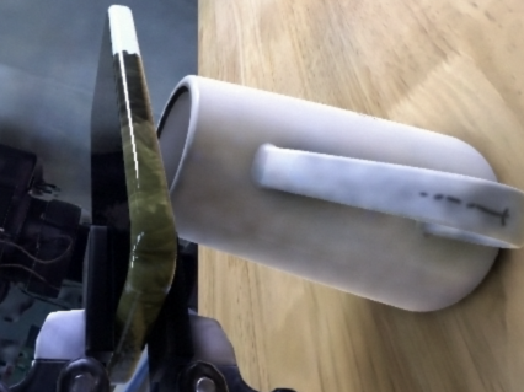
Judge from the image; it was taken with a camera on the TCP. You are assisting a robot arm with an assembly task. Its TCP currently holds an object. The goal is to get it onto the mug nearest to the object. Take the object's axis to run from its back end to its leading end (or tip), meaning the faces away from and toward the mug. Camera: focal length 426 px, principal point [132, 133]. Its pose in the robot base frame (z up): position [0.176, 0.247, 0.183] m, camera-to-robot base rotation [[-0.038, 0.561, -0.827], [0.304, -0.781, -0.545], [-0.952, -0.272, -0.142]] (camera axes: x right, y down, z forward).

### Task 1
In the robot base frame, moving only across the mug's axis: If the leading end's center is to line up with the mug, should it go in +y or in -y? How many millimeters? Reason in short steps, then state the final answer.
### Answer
Move down in the image ≈ -6.9 mm, along [0.58, -0.82, 0.00]
Move away from the camera ≈ 12.2 mm, along [-0.82, -0.58, 0.00]
y: -6.9 × -0.82 + 12.2 × -0.58 = -1.4 mm
So: 1.4 mm -y
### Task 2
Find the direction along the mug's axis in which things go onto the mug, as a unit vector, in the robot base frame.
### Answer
[0.00, 0.00, -1.00]
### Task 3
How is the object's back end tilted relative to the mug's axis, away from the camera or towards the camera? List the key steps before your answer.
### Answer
If it were straight, the object would be seen about 81° from end-on
It's seen about 79° from end-on
Its back end leans 81 - 79 = 2° towards the camera, so its leading end points away from the camera
So: Towards
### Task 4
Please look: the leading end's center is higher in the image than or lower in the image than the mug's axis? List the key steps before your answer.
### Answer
Leading end at [132, 157], mug at [164, 149]
Gap along the axis ≈ 14.9 mm
Pushed straight on, it lands at [166, 166]
Its miss has a component of 16.1 px down in the image
Scale that way ≈ 2.35 px/mm
Offset = 16.1 / 2.35 = 6.9 mm
So: Lower
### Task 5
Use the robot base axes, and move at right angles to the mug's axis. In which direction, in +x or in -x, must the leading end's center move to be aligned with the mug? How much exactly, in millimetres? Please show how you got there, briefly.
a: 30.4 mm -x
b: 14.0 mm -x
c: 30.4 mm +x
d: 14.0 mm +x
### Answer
Move down in the image ≈ -6.9 mm, along [0.58, -0.82, 0.00]
Move away from the camera ≈ 12.2 mm, along [-0.82, -0.58, 0.00]
x: -6.9 × 0.58 + 12.2 × -0.82 = -14.0 mm
So: b
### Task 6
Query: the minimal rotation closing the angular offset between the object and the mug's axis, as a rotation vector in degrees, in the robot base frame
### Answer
[-8, -8, 0]
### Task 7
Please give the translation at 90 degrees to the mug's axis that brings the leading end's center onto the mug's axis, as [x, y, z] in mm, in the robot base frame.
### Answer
[-13.9, -1.4, 0.0]
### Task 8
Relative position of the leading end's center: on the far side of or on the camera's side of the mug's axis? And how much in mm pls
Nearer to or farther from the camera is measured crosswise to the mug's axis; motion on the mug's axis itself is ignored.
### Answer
Can't tell exactly from this view: probably between 16.0 mm to the camera's side and 5.0 mm to the camera's side. I'd look again from closer, or from another side.
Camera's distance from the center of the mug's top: 18.8 cm
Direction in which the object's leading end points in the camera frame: [0.98, 0.09, 0.18]
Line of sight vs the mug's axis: 77 degrees
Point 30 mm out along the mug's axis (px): [98, 130]
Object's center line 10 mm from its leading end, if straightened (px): [108, 150]
